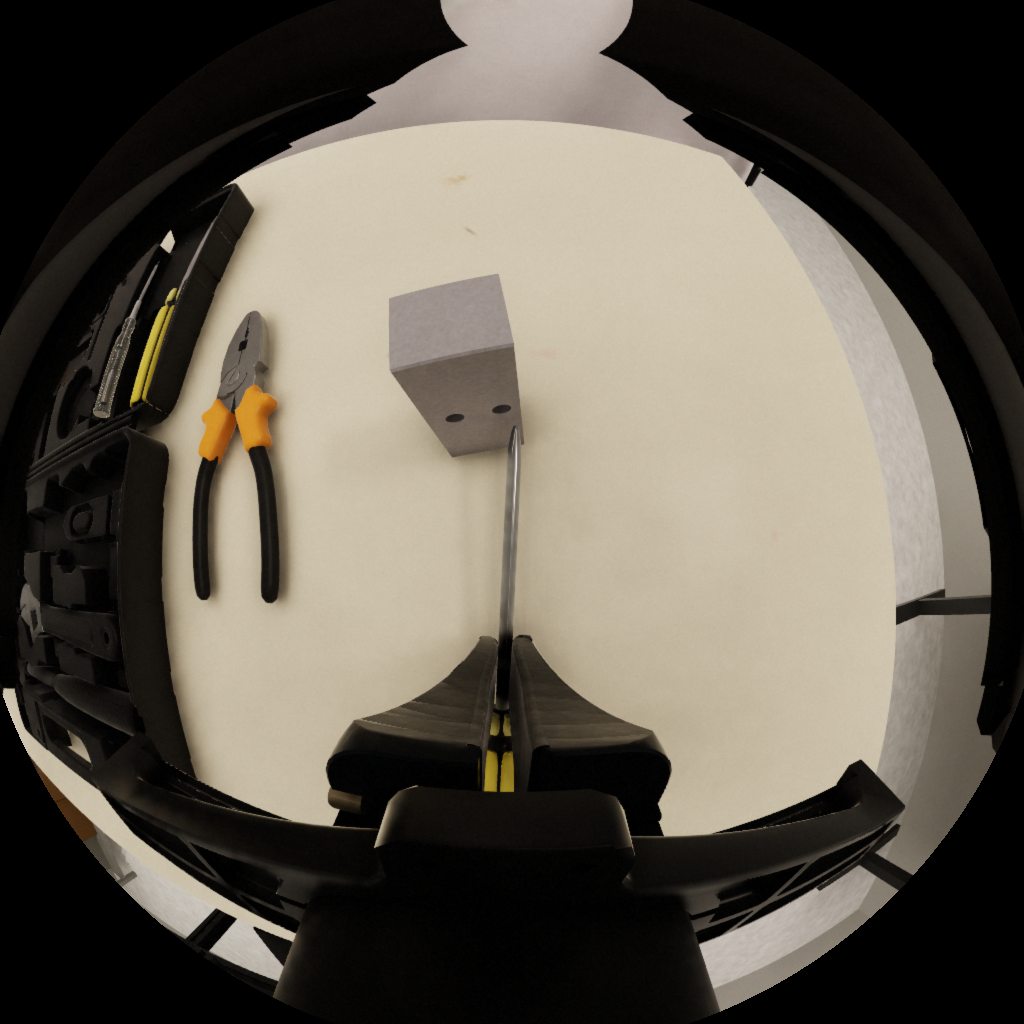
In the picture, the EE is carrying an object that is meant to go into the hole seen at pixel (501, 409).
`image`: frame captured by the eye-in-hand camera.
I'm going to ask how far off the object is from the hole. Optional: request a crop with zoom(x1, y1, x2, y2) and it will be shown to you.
zoom(420, 370, 580, 530)
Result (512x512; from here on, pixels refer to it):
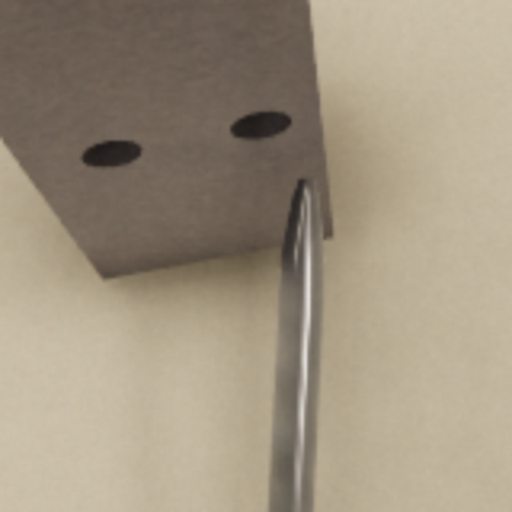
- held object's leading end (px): (306,180)
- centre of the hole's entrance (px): (261,125)
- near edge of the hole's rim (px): (258,112)
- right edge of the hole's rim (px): (291,120)
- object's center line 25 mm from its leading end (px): (294,424)
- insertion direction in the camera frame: [-0.16, -0.97, 0.17]
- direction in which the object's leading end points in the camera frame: [0.05, -1.00, 0.07]
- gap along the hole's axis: 2.5 mm
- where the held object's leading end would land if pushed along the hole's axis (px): (302,158)
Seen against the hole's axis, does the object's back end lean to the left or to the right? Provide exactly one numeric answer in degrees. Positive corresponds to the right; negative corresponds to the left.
-12.3
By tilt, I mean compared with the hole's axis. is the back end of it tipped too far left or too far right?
left
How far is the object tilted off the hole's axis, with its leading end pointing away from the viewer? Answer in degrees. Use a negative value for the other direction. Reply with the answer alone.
-5.5
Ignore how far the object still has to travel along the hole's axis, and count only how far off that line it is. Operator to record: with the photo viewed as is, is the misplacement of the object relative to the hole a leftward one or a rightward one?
Rightward
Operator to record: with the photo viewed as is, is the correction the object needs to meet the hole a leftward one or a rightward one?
Leftward
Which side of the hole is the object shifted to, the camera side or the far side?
The far side, 9.4 mm.
